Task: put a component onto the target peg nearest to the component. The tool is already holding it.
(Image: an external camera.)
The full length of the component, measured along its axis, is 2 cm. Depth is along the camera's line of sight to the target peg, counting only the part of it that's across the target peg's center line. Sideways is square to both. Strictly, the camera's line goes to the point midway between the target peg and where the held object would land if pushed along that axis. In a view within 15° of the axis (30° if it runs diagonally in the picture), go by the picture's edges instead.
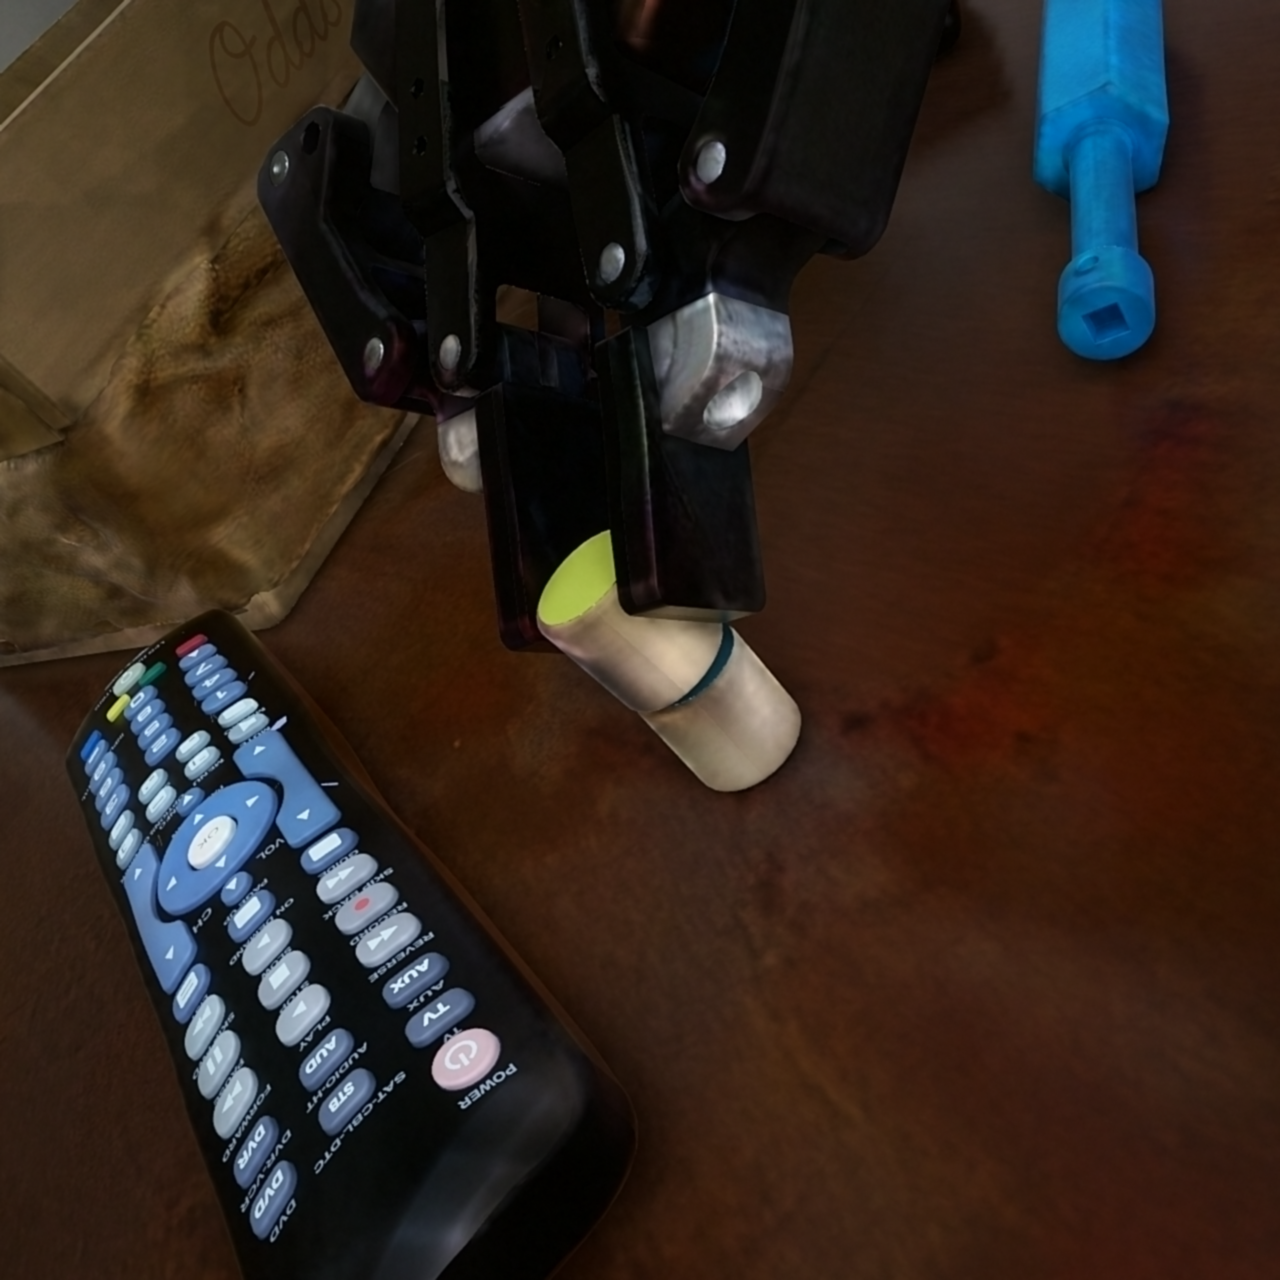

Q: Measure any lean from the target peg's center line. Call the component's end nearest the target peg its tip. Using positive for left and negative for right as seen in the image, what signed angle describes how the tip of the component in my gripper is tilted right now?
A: -5°
